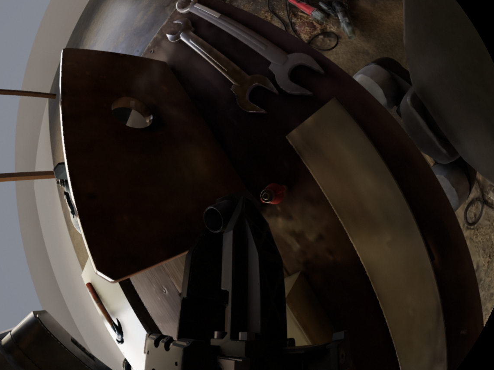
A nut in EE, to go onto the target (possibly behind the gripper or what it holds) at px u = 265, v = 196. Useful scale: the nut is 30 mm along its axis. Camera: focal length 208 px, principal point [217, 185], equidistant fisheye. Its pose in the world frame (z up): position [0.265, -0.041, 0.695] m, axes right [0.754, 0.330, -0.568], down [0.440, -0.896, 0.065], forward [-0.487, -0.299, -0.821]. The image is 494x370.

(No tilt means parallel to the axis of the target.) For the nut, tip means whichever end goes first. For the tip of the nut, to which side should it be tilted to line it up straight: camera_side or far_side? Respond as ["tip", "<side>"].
["tip", "far_side"]
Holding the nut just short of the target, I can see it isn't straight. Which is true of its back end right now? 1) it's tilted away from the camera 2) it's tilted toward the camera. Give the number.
1
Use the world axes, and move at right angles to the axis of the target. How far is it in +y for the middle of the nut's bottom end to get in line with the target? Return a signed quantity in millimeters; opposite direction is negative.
+4.0
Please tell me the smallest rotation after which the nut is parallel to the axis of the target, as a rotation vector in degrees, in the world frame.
[-5, 5, 0]
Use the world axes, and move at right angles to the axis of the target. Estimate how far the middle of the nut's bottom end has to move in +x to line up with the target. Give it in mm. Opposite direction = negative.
-1.2
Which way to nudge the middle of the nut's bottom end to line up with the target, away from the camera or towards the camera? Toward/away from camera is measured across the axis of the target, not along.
Towards
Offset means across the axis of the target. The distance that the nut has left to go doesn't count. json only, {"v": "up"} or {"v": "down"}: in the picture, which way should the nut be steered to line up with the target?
{"v": "up"}
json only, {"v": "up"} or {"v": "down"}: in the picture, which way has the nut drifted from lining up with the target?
{"v": "down"}
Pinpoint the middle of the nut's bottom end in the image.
[244, 208]
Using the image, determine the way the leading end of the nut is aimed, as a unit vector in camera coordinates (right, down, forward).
[0.66, -0.11, 0.74]
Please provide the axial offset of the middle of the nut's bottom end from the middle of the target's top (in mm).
33.4
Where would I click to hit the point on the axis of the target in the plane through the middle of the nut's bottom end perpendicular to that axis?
[245, 202]
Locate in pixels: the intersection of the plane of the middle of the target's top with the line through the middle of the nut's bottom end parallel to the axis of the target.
[264, 201]
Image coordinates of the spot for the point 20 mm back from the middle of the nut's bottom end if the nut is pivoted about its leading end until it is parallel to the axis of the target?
[228, 214]
